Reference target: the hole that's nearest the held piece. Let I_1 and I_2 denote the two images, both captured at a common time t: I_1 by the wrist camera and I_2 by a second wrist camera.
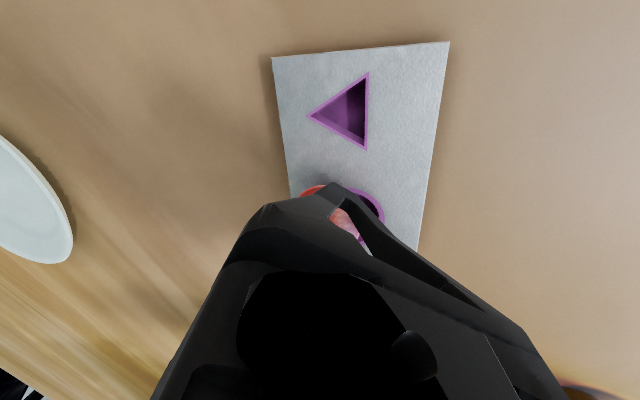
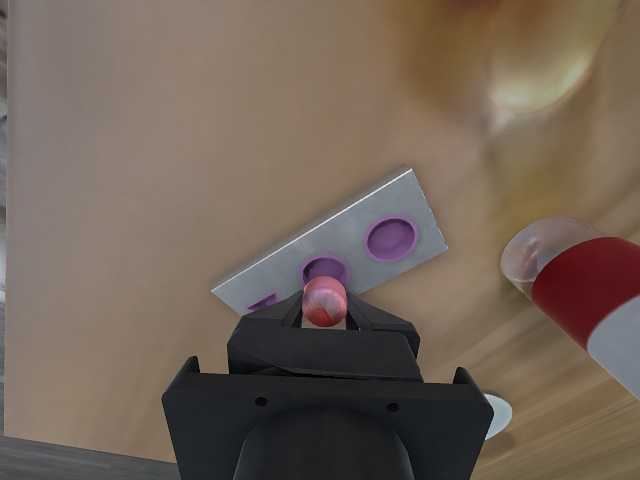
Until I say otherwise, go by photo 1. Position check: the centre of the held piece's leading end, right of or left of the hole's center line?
Left
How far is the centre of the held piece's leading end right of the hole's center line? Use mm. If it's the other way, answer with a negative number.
-13
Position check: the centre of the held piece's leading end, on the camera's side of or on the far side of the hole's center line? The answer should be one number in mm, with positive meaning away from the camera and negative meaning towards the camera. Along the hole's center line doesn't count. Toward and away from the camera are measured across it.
-4
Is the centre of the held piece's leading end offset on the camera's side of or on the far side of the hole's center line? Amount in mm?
Camera's side, 4 mm
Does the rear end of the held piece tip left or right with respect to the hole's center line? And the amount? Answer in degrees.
Right, 13.7 deg
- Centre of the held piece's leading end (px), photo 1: (324, 212)
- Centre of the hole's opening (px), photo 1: (347, 218)
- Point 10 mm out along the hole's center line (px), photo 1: (345, 229)
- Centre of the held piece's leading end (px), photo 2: (324, 296)
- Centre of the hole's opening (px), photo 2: (324, 275)
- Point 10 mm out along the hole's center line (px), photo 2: (325, 284)
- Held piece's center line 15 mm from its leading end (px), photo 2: (324, 307)
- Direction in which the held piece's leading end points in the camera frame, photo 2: [0.03, -0.30, 0.95]
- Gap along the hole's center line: 7 mm
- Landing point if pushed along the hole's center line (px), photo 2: (324, 289)
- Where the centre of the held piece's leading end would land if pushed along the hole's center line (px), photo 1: (327, 205)
